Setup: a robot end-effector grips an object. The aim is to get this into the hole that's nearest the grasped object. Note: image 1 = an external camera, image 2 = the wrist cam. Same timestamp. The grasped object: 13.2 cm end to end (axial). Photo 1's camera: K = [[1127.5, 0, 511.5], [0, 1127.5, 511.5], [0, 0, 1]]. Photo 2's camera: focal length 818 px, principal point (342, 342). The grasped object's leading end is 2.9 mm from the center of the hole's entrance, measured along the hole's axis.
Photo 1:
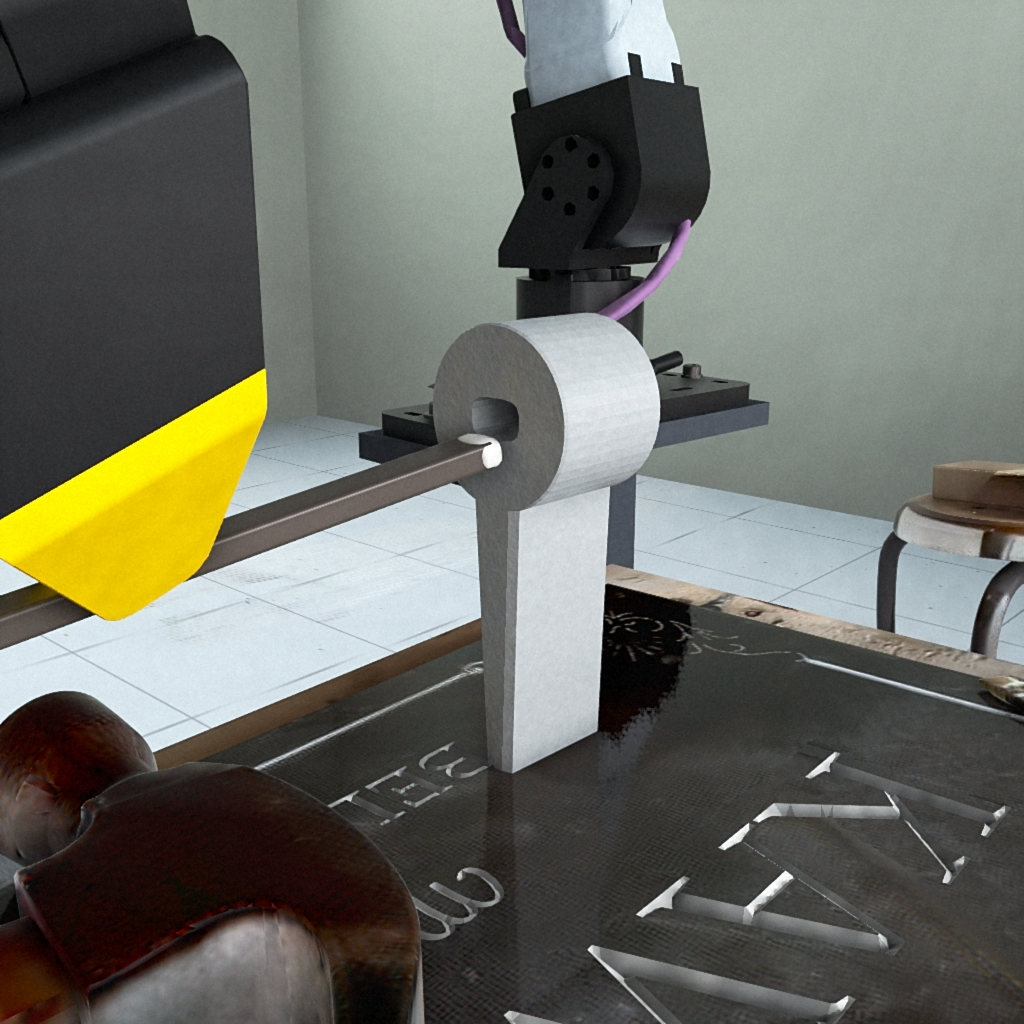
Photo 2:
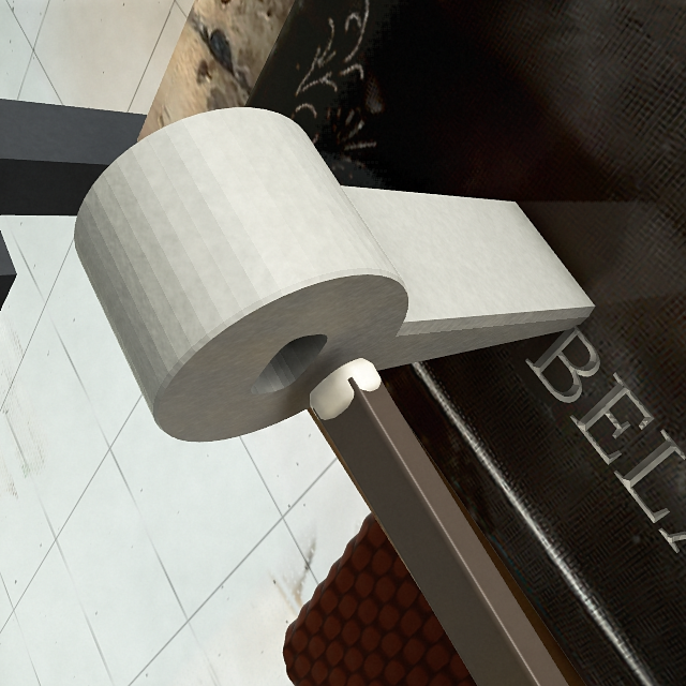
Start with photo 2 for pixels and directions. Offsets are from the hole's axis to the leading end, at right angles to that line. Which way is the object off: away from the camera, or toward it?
away

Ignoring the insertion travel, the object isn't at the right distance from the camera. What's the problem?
It's too far from the camera.

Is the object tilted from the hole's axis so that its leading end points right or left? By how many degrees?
Left, 1 deg

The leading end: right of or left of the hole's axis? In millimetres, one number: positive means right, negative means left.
4.0

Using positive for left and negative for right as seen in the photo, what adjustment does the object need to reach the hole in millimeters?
+4.0 mm

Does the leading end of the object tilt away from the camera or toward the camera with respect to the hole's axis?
Toward

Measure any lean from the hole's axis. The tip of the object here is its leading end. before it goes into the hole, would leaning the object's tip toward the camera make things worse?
yes

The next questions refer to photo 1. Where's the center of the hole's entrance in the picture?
(495, 419)

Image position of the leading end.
(488, 447)

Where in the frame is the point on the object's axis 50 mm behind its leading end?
(216, 545)

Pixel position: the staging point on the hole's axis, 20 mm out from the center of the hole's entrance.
(405, 436)

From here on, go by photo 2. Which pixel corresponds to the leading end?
(334, 374)

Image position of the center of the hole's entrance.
(288, 365)

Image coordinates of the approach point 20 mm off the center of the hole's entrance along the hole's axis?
(373, 516)

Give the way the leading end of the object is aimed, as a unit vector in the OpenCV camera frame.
[-0.51, -0.84, 0.20]

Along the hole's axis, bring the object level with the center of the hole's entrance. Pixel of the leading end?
(322, 354)

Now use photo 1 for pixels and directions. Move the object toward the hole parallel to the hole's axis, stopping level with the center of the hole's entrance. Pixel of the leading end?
(500, 445)
